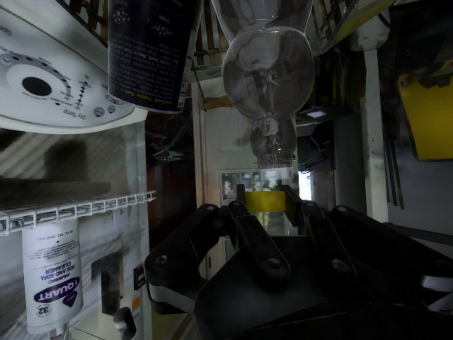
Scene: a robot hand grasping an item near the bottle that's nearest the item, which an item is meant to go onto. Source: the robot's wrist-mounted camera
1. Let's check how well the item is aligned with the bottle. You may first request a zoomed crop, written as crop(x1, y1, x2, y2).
crop(230, 140, 330, 240)
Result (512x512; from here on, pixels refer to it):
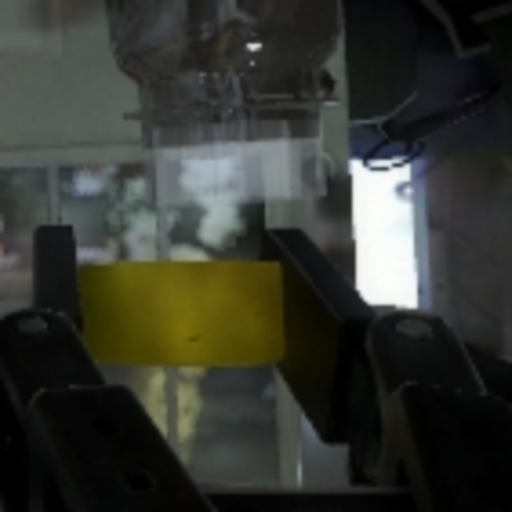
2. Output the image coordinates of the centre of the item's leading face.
(177, 264)
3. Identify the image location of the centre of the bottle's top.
(233, 201)
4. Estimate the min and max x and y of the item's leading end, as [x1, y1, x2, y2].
[78, 260, 280, 268]
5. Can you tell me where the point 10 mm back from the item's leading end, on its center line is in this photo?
(179, 323)
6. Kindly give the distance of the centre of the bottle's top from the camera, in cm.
15.5 cm
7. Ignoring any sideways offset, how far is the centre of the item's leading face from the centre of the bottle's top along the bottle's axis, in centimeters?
1.07 cm
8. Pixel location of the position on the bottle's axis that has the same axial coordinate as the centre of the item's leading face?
(236, 265)
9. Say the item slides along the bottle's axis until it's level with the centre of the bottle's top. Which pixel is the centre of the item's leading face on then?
(173, 203)
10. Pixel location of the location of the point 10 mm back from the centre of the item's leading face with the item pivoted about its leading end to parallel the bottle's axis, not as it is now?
(180, 322)
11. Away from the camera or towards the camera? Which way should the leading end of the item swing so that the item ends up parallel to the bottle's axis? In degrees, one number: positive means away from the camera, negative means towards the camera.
-8
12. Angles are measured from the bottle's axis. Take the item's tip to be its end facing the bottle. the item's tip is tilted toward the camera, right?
no
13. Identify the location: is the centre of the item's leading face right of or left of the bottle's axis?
left
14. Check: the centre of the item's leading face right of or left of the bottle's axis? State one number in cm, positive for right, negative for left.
-0.99
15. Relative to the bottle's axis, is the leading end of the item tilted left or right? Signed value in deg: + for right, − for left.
1
